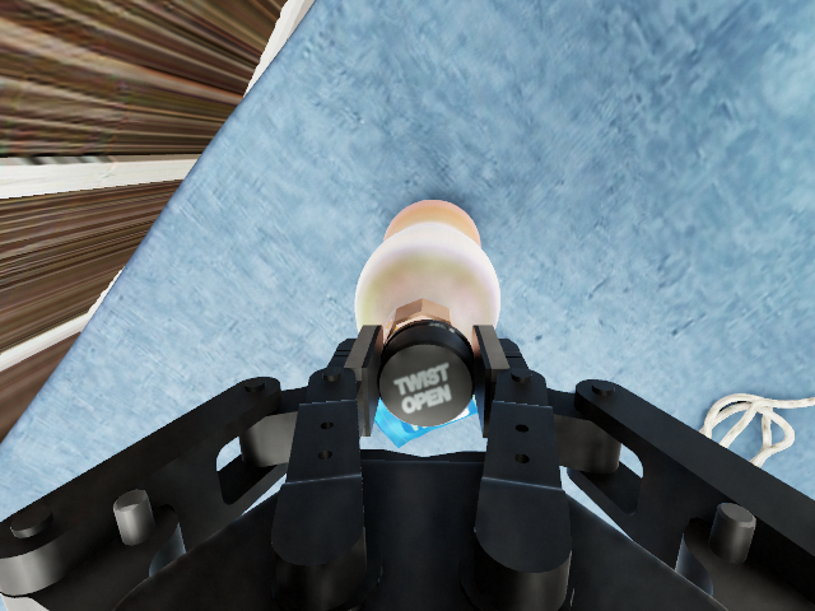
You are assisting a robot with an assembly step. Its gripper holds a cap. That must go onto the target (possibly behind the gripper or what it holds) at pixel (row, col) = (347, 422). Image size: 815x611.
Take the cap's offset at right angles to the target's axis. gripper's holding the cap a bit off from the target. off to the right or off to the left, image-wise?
to the right
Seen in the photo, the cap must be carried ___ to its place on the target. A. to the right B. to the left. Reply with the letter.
B
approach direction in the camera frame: [0.05, -0.33, 0.94]
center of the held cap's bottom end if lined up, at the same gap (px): (422, 350)
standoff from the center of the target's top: 2.0 mm
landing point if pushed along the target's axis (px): (427, 360)
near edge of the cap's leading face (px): (429, 319)
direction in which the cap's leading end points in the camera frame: [0.06, -0.32, 0.95]
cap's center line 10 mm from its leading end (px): (427, 376)
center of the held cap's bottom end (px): (427, 363)
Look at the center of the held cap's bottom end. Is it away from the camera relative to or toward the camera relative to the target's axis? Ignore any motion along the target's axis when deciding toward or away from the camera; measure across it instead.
away
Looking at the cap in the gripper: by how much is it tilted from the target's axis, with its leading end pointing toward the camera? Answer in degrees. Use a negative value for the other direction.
-1
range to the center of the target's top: 15.5 cm
